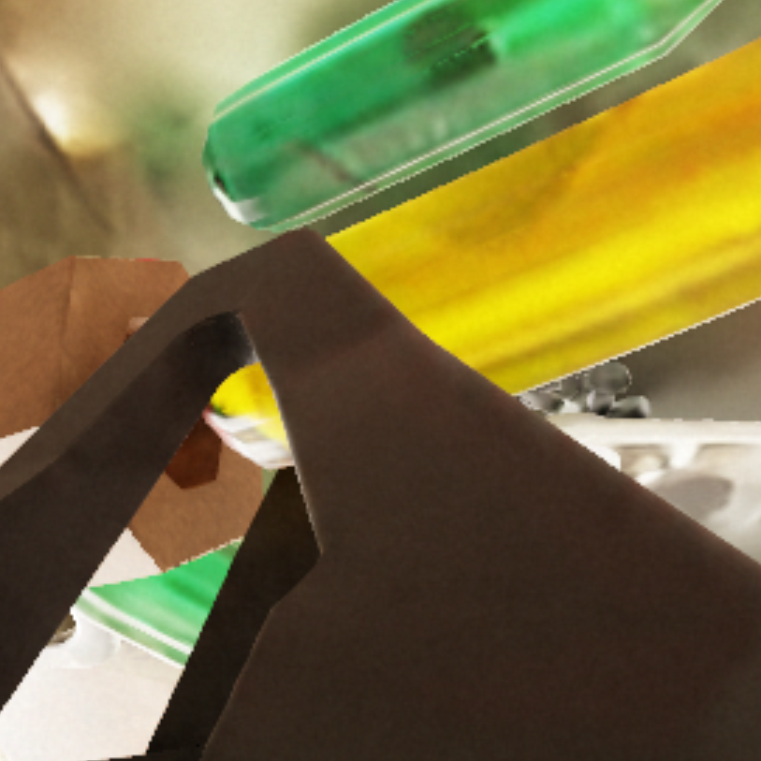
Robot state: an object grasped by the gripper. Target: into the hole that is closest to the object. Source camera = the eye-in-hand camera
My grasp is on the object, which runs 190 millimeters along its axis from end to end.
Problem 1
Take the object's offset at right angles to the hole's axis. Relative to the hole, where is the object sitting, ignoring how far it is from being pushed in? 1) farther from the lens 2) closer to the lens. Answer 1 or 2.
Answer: 2

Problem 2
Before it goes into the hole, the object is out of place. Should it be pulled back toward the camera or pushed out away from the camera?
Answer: Pushed out

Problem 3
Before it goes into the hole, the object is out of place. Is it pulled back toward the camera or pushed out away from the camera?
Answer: Pulled back
